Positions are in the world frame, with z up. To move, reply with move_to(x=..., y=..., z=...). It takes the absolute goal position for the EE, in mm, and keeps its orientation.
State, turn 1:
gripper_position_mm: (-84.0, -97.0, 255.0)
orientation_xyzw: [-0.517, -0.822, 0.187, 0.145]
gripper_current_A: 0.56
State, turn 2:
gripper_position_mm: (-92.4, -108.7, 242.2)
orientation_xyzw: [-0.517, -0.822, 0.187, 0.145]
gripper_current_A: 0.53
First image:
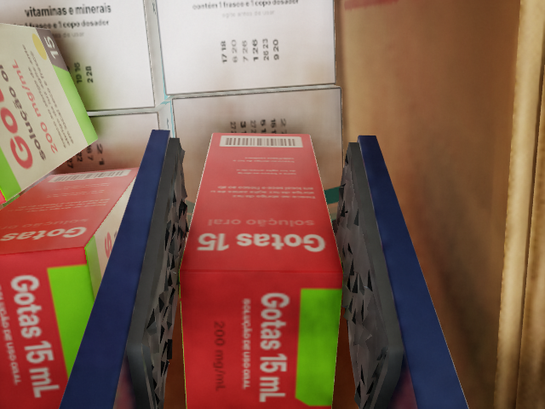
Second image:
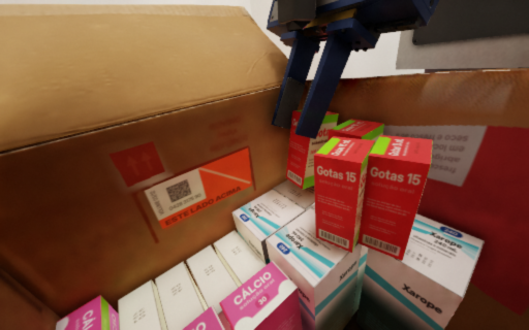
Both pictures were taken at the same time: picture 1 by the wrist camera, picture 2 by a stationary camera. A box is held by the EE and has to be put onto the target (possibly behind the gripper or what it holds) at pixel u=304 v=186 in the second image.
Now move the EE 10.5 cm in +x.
move_to(x=12.6, y=-108.7, z=242.2)
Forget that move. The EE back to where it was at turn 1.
move_to(x=-84.0, y=-97.0, z=255.0)
